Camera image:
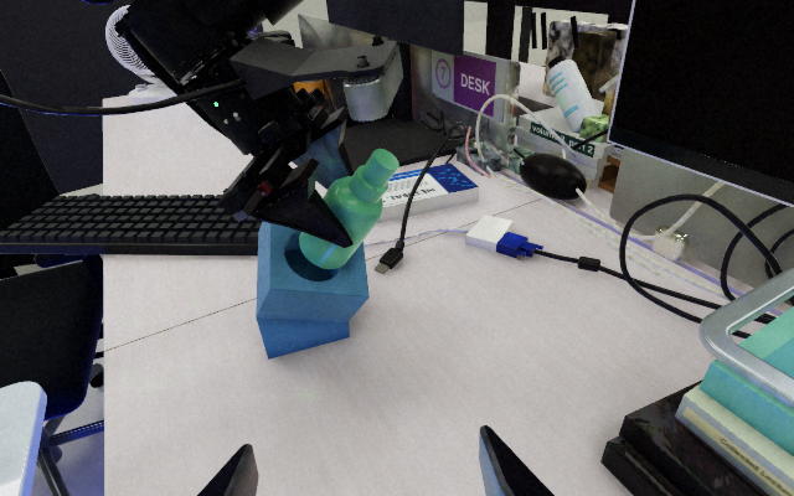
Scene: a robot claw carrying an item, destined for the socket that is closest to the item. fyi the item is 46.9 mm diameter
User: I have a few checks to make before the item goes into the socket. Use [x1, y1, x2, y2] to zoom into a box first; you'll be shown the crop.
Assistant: [230, 120, 410, 300]
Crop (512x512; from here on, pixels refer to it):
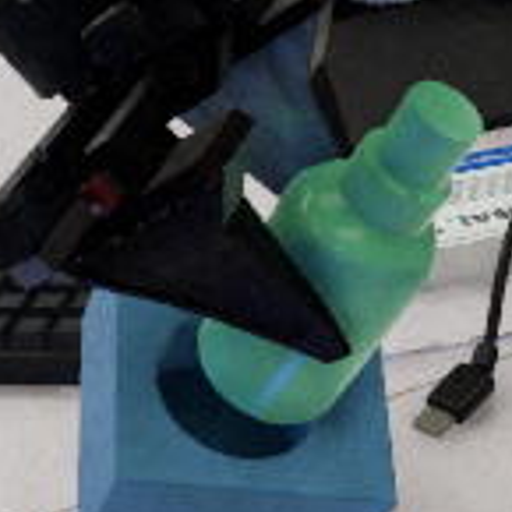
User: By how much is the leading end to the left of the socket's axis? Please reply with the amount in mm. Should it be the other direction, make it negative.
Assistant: -3.7
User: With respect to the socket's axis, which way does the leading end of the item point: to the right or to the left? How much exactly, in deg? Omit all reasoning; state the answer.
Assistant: 3° left
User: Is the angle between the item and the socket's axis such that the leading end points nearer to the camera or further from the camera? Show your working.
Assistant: If it were straight, the item would be seen about 37° from end-on
It's seen about 45° from end-on
Its rear end leans 45 - 37 = 8° further from the camera, so its leading end points nearer to the camera
Answer: nearer
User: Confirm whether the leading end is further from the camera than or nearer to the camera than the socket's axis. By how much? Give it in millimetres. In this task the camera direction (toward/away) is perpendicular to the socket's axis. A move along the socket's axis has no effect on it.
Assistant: 6.7 mm further
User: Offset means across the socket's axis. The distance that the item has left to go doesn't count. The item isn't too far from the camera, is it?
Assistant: Yes, it is.
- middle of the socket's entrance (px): (241, 383)
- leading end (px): (267, 363)
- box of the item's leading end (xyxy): [196, 304, 334, 426]
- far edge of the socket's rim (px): (276, 324)
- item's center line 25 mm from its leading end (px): (301, 315)
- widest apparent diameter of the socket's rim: 173 px
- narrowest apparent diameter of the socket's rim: 139 px
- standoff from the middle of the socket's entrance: 6.1 mm
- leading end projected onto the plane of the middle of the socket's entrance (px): (261, 373)
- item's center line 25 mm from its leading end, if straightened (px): (292, 320)
